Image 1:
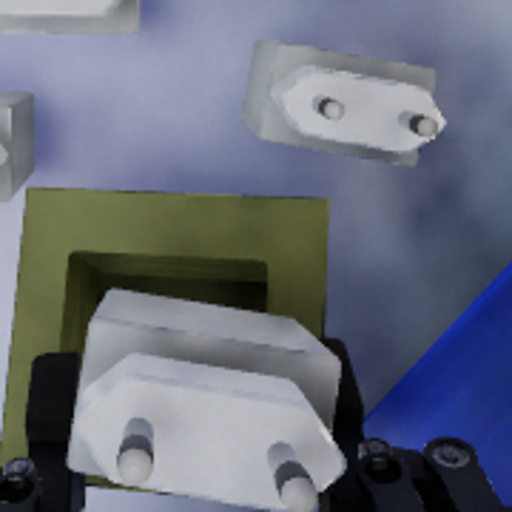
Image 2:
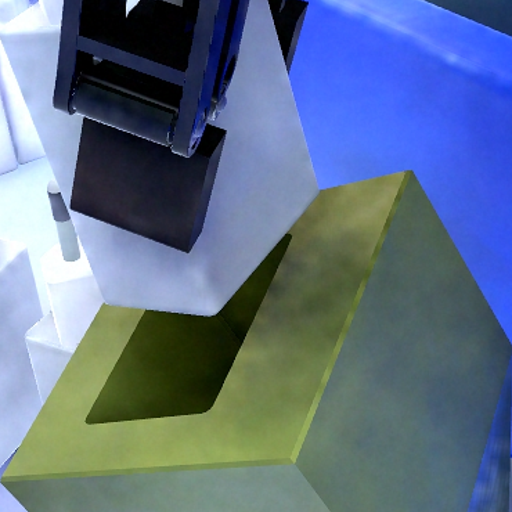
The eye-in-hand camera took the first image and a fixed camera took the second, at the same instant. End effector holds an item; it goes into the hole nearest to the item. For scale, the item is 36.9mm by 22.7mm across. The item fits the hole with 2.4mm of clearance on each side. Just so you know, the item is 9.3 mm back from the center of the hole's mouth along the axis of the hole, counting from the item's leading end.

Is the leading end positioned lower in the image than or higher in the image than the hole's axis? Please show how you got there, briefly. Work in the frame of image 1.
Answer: Leading end at (193, 361), hole at (161, 322)
Gap along the axis ≈ 9.3 mm
Pushed straight in, it lands at (198, 364)
Its miss has a component of 42.8 px down in the image
Scale that way ≈ 5.02 px/mm
Offset = 42.8 / 5.02 = 8.5 mm
Answer: lower

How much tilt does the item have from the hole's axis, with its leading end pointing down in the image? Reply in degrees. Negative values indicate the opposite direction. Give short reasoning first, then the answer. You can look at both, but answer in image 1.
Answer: Leading end at (193, 361)
50 mm back along its center line: (204, 416)
If it were straight, that would be at (153, 340)
The difference has a component of 76.4 px down in the image
At about 7.1 px/mm, that's 76.4 / 7.1 = 10.8 mm
Its rear end leans asin(10.8 / 50) = 12° that way, so its leading end points up in the image
Answer: -12

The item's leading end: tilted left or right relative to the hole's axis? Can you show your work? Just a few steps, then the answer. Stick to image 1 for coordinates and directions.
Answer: Leading end at (193, 361)
50 mm back along its center line: (204, 416)
If it were straight, that would be at (153, 340)
The difference has a component of 47.4 px right
At about 6.93 px/mm, that's 47.4 / 6.93 = 6.8 mm
Its rear end leans asin(6.8 / 50) = 8° that way, so its leading end points left
Answer: left

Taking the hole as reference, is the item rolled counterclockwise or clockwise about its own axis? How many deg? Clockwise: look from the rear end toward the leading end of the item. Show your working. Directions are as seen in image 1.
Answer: Across its leading end, its midline runs from (97, 345) to (289, 378)
Matched to the hole, that would run from (96, 355) to (290, 367)
So it's rolled about 6° clockwise
Answer: 6° clockwise

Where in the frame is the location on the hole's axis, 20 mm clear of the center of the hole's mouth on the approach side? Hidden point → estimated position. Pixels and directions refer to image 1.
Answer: (146, 311)

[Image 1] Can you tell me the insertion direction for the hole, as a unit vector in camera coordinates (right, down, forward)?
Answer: [0.19, 0.24, 0.95]

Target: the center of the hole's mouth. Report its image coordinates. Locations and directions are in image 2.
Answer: (190, 326)

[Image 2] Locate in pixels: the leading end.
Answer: (215, 248)

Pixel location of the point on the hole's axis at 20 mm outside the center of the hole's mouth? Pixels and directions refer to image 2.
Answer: (127, 242)

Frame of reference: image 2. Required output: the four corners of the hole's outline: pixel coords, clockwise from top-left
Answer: (174, 256), (294, 232), (209, 412), (81, 425)

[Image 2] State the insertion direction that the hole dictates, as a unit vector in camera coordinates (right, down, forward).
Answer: [0.52, 0.70, 0.49]

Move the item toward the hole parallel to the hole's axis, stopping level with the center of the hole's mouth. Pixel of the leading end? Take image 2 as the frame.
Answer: (243, 287)

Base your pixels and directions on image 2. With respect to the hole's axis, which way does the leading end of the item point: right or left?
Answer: left
